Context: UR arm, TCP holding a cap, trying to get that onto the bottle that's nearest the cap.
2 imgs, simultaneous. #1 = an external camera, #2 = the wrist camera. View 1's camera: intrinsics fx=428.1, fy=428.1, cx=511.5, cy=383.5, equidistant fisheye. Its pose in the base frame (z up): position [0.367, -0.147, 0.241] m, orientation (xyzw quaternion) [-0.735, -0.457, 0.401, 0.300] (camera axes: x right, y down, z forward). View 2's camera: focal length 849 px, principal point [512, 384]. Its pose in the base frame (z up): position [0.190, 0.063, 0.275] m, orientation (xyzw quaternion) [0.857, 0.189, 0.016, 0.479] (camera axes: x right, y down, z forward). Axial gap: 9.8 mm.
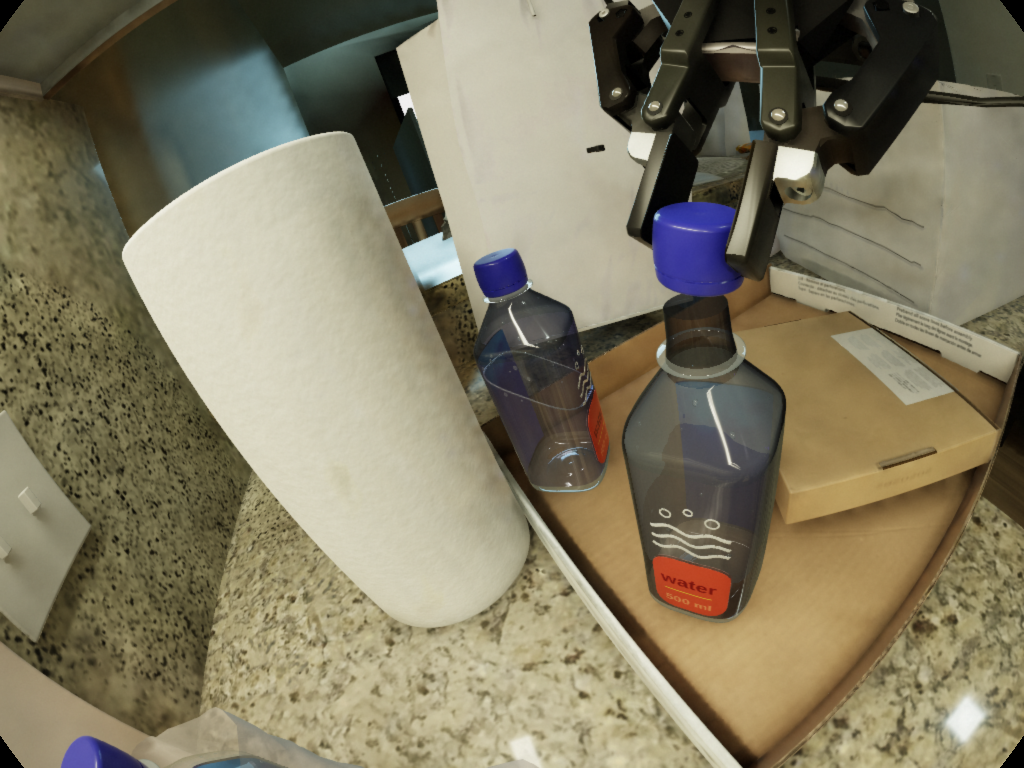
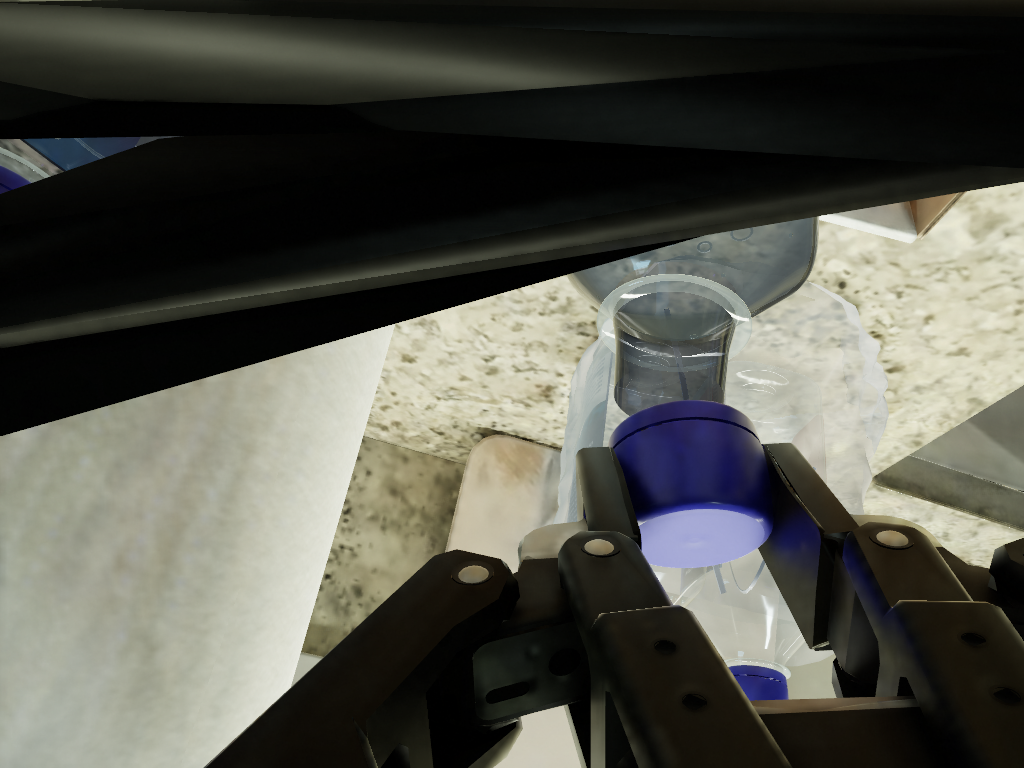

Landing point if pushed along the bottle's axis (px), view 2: [683, 397]
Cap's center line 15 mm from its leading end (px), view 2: [689, 507]
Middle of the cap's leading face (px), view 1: [699, 277]
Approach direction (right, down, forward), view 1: [0.31, 0.81, 0.50]
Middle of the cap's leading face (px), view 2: [680, 439]
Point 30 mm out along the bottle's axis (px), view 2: [659, 532]
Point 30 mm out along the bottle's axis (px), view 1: [680, 217]
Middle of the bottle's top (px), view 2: [668, 398]

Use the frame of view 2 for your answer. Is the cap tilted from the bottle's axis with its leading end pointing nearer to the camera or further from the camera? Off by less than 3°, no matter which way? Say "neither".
neither

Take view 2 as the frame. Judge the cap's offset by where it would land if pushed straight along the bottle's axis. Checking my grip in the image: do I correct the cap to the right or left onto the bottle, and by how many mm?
Left, 2.9 mm

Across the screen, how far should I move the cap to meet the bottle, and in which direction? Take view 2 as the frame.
2.9 mm to the left

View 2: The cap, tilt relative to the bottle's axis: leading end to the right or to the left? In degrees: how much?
9.1° left

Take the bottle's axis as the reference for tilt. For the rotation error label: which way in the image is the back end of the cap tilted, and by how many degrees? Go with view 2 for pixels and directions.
Right, 9.1°
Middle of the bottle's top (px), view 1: [695, 304]
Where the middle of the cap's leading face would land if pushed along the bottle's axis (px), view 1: [703, 304]

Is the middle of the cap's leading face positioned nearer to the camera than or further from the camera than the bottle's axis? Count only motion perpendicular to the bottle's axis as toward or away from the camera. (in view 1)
Nearer
